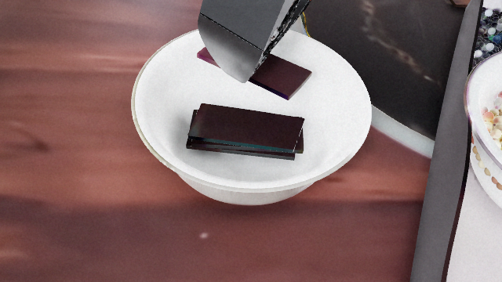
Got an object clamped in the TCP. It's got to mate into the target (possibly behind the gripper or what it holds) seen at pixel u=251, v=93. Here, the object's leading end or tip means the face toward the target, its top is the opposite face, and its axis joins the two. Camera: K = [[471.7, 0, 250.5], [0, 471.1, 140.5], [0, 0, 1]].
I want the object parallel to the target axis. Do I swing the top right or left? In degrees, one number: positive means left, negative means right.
0
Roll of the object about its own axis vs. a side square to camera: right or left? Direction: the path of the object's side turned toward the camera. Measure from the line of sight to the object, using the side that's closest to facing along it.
Left
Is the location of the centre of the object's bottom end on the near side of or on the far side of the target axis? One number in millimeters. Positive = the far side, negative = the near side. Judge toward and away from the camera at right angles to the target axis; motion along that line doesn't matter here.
15.8
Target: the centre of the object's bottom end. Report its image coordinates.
[253, 66]
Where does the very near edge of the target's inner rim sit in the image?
[243, 182]
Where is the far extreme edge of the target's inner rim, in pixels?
[257, 28]
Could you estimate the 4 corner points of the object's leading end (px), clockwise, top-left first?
[196, 57], [221, 34], [311, 75], [289, 101]
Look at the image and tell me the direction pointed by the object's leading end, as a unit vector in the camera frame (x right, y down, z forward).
[-0.07, 0.65, 0.76]
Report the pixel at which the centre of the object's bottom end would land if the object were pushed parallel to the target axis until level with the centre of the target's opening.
[253, 71]
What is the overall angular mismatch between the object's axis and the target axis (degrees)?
0°
